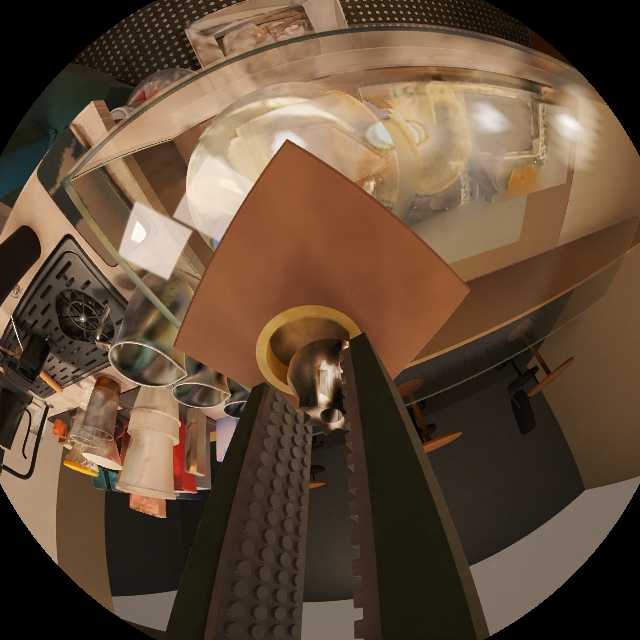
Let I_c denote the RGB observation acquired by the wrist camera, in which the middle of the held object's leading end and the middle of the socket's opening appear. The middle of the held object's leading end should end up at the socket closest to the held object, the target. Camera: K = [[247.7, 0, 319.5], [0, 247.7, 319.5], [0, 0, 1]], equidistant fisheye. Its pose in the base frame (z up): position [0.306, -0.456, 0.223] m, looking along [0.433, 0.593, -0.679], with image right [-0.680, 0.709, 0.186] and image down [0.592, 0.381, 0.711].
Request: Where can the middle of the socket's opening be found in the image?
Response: [311, 356]
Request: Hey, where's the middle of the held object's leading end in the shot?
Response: [330, 374]
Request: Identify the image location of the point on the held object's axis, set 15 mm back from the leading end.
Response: [330, 408]
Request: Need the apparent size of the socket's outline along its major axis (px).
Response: 90 px
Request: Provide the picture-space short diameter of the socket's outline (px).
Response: 74 px
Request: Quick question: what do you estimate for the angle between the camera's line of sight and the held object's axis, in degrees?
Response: 38°
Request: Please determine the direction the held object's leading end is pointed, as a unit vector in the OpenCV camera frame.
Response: [0.02, -0.43, 0.90]
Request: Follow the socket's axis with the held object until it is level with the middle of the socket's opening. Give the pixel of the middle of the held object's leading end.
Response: [328, 367]
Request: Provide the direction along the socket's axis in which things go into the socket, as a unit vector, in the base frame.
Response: [0.19, 0.32, -0.93]
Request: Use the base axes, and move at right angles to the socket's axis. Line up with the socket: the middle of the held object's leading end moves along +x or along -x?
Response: +x
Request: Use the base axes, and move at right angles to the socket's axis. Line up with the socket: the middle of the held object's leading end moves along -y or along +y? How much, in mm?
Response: -y, 7 mm
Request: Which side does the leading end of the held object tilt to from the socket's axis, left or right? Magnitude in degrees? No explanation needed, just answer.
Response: Right, 5°
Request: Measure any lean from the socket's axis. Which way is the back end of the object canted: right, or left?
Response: It's canted left.
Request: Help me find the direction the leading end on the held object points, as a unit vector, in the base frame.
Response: [0.12, 0.39, -0.92]
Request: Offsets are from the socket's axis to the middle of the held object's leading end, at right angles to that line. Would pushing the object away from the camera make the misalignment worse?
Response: Yes
